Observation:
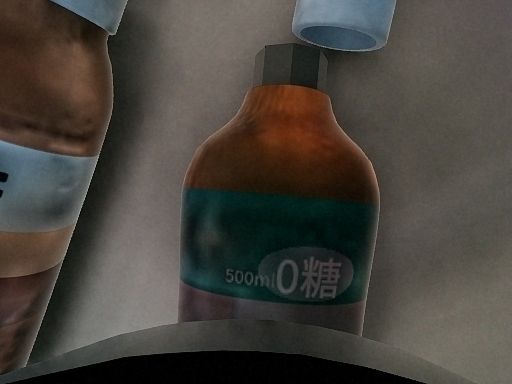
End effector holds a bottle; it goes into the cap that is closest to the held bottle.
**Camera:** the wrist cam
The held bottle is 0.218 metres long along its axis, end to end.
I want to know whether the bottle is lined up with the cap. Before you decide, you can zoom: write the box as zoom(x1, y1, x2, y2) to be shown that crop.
zoom(130, 10, 440, 320)
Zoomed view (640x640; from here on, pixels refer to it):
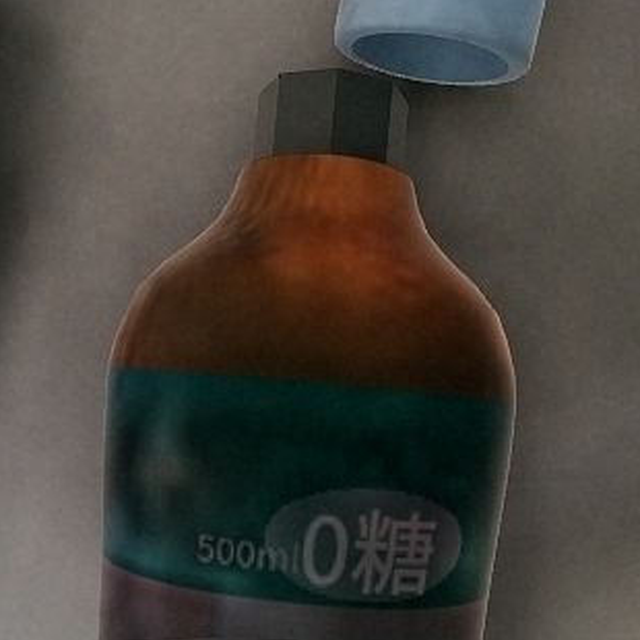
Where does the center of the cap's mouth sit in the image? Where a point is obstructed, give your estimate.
[428, 59]
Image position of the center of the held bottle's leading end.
[333, 99]
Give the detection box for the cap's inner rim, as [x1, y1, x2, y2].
[351, 32, 508, 82]
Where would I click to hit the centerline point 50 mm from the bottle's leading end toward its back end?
[306, 403]
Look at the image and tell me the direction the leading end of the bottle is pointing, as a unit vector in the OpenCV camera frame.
[0.09, -1.00, 0.04]
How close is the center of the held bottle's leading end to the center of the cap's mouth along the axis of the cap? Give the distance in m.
0.0064 m
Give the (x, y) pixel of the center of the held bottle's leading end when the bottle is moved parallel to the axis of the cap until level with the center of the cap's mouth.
[341, 59]
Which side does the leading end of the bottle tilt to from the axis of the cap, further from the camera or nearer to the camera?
Further
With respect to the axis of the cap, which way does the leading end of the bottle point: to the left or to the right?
Left
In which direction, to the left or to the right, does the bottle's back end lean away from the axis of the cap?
Right
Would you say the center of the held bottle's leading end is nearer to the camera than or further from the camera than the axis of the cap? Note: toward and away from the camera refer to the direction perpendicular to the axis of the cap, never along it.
Further
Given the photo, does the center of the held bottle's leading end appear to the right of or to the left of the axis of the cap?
Left
